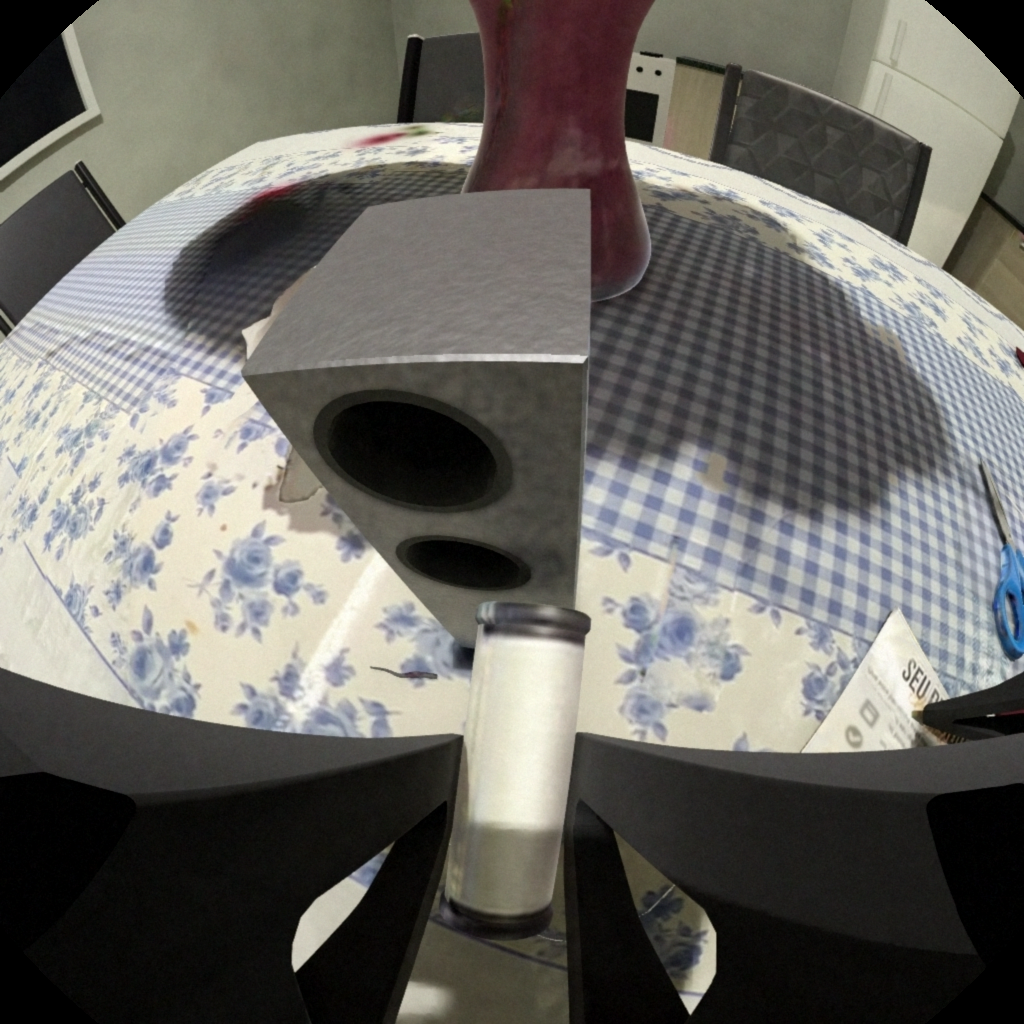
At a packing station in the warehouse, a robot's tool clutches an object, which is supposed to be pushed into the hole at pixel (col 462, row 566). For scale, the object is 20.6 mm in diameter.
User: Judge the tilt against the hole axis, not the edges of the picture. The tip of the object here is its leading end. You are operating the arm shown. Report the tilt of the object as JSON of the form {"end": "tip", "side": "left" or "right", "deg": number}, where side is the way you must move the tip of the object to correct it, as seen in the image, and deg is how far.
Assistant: {"end": "tip", "side": "right", "deg": 2}
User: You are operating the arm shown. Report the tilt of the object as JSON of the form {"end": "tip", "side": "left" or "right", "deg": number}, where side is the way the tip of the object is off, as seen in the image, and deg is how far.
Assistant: {"end": "tip", "side": "left", "deg": 2}
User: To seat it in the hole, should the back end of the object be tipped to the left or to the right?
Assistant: left
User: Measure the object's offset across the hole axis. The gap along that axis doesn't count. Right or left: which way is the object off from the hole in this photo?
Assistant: It's off to the right.
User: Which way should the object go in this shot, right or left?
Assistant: It should go left.
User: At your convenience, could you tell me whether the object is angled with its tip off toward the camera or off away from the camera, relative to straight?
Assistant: Toward
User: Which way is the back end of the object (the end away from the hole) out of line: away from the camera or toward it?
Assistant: Away from the camera
